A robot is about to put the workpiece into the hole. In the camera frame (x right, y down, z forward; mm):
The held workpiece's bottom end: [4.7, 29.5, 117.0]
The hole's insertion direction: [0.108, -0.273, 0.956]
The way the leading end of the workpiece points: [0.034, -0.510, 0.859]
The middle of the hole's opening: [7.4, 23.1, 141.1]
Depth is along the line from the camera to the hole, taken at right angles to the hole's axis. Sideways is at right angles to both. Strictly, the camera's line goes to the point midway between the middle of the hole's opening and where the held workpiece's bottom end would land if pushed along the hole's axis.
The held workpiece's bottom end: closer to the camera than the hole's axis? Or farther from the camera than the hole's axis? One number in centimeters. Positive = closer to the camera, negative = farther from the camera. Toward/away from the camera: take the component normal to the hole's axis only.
0.04
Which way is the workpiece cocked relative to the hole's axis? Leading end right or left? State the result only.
Left
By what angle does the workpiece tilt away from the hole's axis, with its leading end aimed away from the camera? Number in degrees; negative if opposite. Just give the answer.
-14
